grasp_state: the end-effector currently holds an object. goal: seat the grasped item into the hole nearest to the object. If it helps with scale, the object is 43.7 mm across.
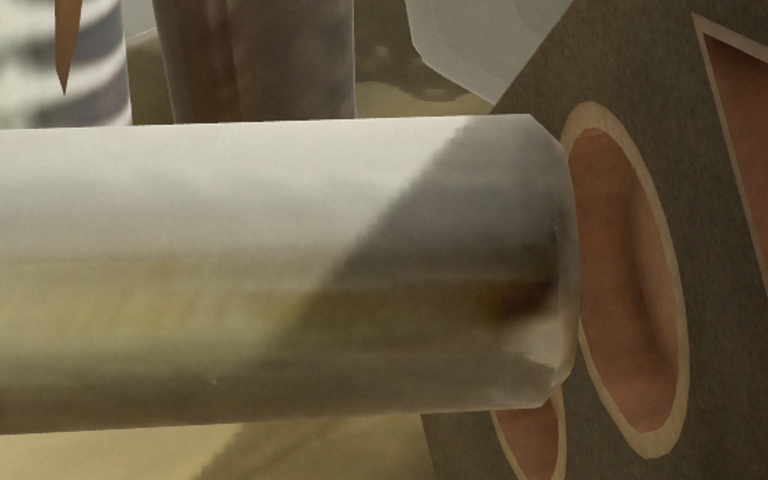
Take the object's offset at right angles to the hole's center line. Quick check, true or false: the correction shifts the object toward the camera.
False

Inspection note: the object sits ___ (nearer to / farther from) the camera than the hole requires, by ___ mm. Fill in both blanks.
Nearer to, 4.7 mm

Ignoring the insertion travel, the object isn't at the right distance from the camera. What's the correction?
Move it farther from the camera.

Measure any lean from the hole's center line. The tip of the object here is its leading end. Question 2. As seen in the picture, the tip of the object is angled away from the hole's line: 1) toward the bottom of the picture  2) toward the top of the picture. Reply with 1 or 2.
1

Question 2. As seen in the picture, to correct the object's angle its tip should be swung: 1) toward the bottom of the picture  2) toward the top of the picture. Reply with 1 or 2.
2

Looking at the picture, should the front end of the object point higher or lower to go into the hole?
higher

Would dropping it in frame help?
Yes

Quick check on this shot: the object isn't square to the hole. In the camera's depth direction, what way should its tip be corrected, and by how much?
Away from the camera, 7°

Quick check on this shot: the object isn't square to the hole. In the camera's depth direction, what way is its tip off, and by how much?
Toward the camera, 7°

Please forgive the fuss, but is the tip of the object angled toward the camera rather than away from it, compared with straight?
Yes
